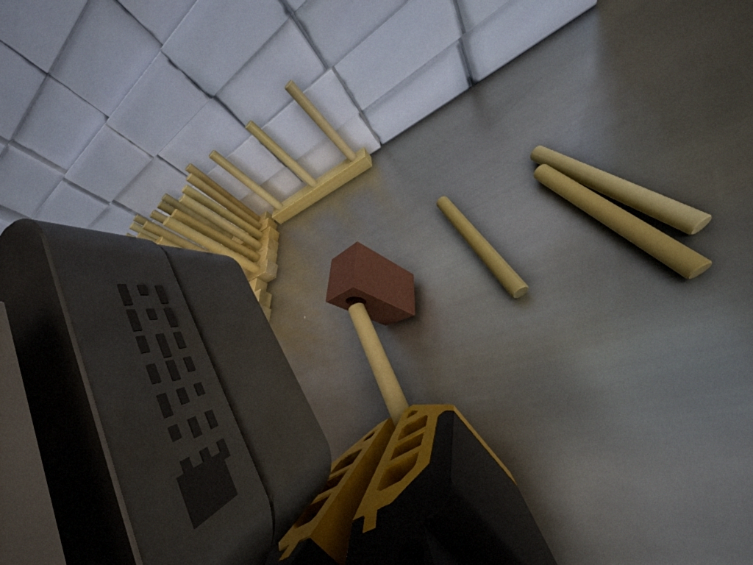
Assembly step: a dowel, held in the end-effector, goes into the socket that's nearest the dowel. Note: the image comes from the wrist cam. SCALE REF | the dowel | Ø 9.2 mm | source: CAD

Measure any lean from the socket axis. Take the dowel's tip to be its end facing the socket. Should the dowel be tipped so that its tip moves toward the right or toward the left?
Its tip should move toward the right.
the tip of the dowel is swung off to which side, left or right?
left
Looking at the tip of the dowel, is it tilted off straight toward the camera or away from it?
Away
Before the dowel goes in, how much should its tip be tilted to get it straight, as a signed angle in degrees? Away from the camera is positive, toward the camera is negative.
-6°
